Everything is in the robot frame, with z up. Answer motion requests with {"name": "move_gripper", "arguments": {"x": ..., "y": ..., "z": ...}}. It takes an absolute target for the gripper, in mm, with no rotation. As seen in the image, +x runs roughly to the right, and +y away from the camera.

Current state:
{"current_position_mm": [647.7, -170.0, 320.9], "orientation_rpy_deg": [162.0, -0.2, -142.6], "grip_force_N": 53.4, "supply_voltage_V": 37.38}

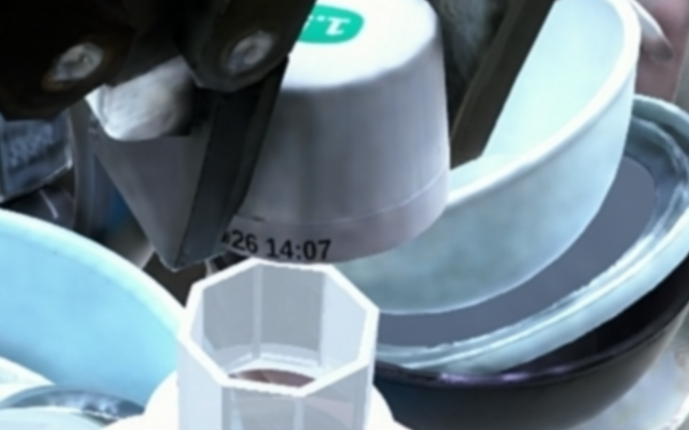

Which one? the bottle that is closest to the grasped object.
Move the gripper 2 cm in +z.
{"name": "move_gripper", "arguments": {"x": 647.7, "y": -170.0, "z": 340.9}}
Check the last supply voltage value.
37.38 V
